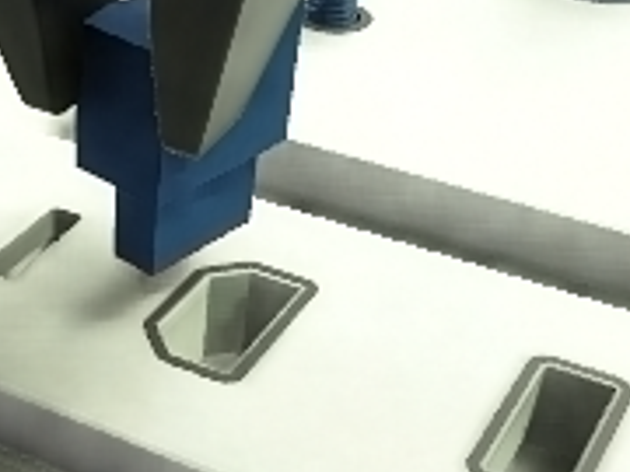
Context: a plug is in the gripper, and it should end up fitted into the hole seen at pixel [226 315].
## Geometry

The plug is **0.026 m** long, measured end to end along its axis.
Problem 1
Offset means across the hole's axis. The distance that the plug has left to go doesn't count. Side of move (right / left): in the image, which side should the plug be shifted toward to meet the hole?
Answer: Right

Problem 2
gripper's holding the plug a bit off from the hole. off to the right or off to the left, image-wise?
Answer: to the left

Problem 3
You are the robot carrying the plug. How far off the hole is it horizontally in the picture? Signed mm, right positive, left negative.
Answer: -6.2 mm

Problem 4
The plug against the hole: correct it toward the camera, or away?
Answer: toward the camera

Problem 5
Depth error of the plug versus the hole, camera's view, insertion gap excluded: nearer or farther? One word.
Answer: farther
